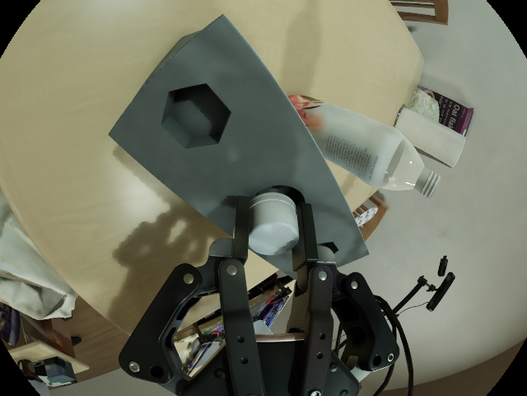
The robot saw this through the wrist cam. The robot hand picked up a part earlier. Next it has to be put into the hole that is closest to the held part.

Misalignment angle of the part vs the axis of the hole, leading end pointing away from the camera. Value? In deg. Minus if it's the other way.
4

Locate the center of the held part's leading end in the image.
(270, 212)

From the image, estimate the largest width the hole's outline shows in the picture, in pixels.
56 px

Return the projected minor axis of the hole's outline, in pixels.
39 px

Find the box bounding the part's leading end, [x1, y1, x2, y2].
[244, 191, 295, 229]

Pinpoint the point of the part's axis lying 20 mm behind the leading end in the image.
(272, 236)

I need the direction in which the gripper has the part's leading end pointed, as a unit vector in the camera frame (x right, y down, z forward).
[-0.04, -0.64, 0.77]

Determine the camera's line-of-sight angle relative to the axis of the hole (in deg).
46°

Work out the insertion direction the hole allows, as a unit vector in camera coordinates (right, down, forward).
[-0.05, -0.69, 0.73]

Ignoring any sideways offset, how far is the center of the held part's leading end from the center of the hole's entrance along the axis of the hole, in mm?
3.4 mm

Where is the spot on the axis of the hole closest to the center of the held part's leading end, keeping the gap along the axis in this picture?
(278, 210)

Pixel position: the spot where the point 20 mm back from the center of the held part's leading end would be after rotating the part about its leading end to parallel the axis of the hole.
(272, 237)

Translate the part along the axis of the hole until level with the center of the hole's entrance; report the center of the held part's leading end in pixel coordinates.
(270, 208)
